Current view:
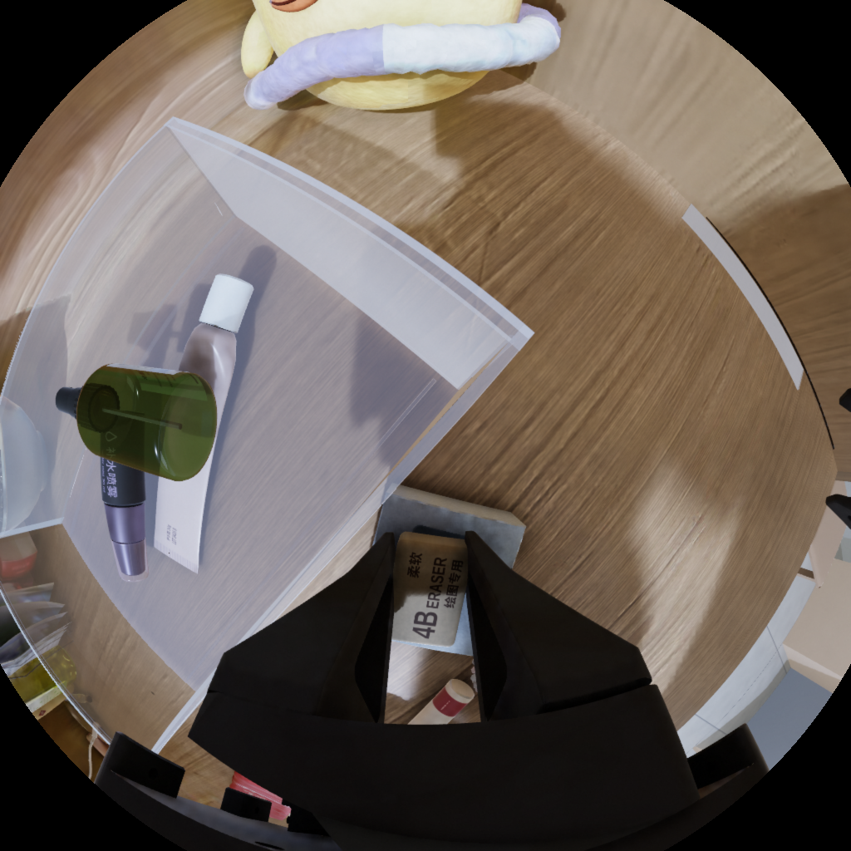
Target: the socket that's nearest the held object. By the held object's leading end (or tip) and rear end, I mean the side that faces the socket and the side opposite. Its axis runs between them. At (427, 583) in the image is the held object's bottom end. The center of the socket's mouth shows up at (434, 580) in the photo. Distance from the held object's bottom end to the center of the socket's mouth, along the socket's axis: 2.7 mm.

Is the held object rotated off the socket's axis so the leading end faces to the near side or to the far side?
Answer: Far side

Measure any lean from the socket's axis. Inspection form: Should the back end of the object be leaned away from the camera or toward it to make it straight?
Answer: The back end should be leaned 3° away from the camera.

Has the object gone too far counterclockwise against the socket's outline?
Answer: Yes

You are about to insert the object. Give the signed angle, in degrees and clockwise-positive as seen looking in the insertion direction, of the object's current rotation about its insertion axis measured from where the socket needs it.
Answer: -6°

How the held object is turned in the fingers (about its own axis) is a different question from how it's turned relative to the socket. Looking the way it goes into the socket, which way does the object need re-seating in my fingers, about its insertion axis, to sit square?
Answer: Counterclockwise

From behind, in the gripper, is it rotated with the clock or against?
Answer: with

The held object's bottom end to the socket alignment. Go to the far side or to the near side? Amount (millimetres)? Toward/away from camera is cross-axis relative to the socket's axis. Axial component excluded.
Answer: 0.0 mm

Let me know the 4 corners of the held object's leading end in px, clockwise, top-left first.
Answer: (401, 529), (469, 539), (451, 630), (387, 622)

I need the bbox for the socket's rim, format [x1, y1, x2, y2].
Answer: [389, 523, 483, 628]

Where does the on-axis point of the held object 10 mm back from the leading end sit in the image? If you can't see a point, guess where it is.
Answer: (427, 594)

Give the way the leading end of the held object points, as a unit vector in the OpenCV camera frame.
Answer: [0.01, 0.07, 1.00]

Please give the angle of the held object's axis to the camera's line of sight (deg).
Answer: 23

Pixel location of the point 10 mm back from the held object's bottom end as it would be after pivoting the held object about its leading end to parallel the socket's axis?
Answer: (427, 595)
